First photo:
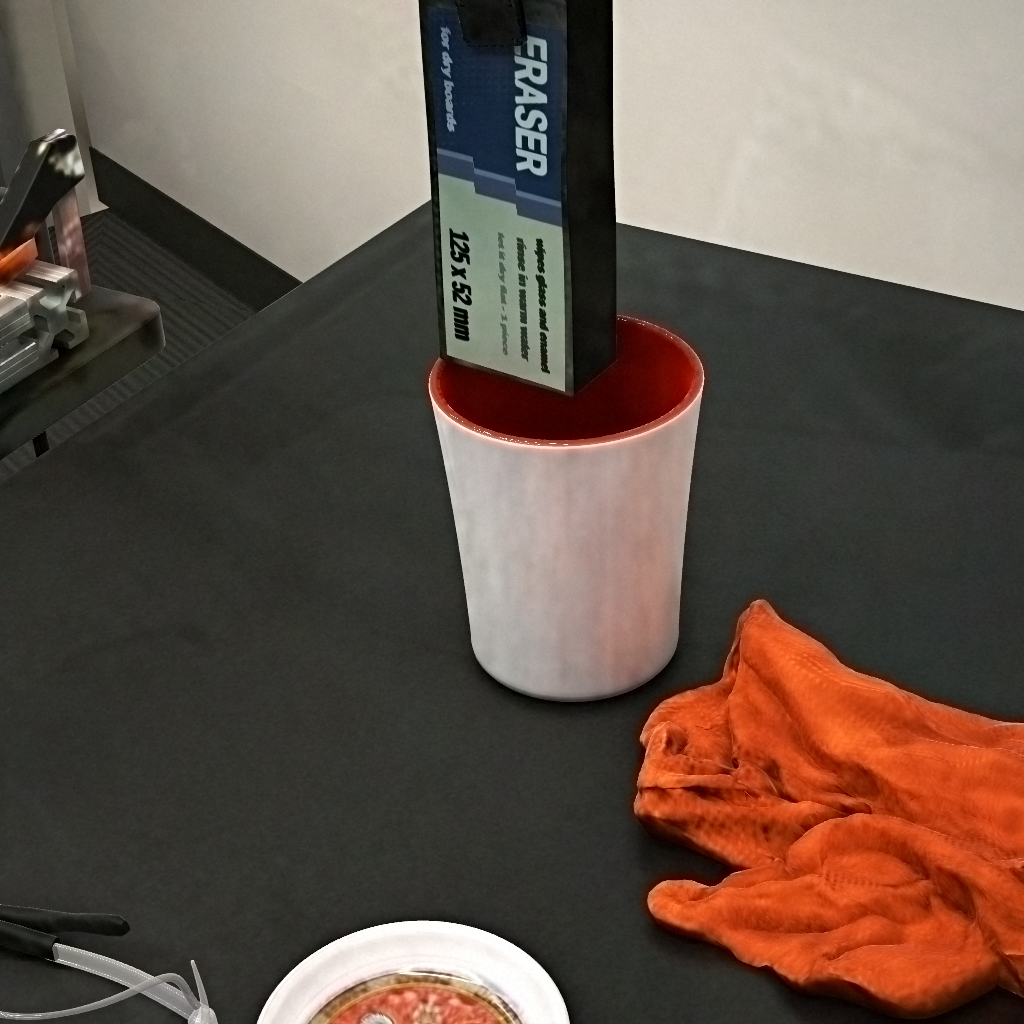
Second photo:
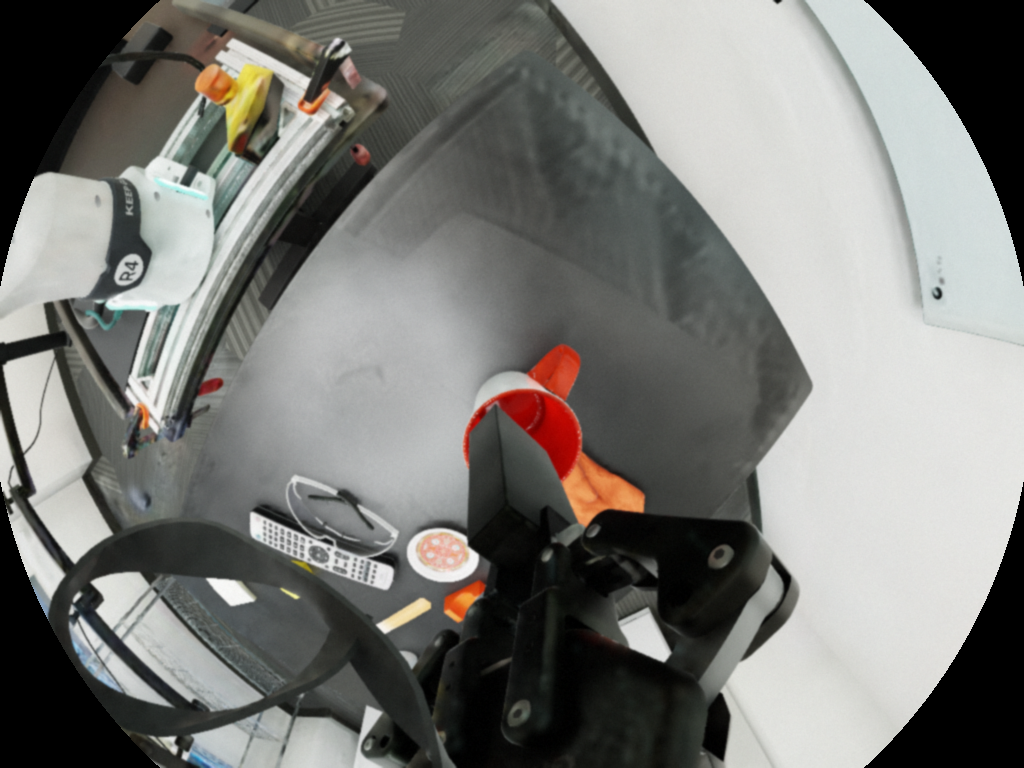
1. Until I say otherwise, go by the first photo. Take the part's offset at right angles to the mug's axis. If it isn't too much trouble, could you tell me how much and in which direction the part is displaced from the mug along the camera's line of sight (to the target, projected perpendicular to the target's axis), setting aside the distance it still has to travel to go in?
4.5 mm away from the camera
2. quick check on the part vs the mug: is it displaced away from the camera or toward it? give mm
away from the camera, 4.5 mm
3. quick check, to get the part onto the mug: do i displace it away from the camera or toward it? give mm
toward the camera, 4.5 mm
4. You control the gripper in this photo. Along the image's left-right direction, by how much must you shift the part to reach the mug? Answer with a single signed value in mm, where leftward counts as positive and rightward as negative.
-12.5 mm
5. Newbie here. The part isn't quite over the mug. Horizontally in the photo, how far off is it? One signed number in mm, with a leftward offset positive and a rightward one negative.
+12.5 mm
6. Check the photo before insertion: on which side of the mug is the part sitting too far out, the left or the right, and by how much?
The left, 12.5 mm
